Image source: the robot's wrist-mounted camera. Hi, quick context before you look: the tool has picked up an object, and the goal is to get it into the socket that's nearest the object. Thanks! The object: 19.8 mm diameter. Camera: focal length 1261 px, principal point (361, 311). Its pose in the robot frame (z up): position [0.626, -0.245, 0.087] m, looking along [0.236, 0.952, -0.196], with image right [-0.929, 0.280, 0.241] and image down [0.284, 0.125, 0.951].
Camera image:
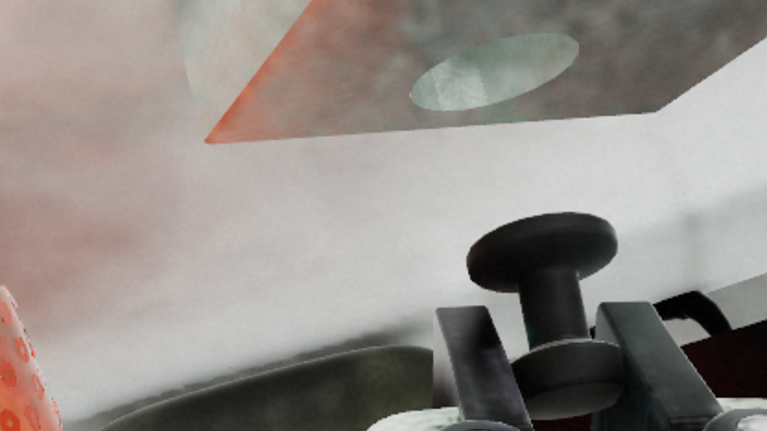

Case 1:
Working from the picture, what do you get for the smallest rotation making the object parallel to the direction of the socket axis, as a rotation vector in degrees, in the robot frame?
[-11, -3, 0]
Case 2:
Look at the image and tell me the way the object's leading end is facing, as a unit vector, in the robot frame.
[-0.05, 0.19, -0.98]
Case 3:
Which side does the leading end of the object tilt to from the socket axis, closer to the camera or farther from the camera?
Farther
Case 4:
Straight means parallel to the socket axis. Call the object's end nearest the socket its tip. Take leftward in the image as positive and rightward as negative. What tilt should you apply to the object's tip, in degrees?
4°
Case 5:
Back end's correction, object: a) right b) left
a
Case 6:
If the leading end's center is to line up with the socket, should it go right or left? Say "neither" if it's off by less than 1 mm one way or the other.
neither
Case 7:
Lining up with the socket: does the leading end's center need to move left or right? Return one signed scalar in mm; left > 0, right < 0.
-0.4
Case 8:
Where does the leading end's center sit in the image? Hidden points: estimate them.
(539, 243)
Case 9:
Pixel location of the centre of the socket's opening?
(494, 74)
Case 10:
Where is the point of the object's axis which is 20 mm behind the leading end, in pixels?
(568, 386)
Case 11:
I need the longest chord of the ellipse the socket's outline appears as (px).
174 px
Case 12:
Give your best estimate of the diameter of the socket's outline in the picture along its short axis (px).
60 px
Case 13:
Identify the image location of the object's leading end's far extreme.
(546, 269)
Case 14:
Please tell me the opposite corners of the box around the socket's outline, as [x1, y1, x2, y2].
[410, 33, 578, 110]
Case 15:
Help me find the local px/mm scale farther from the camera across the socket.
2.6
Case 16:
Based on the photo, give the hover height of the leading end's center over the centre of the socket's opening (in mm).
24.1 mm
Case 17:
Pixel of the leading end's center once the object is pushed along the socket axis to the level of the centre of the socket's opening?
(491, 75)
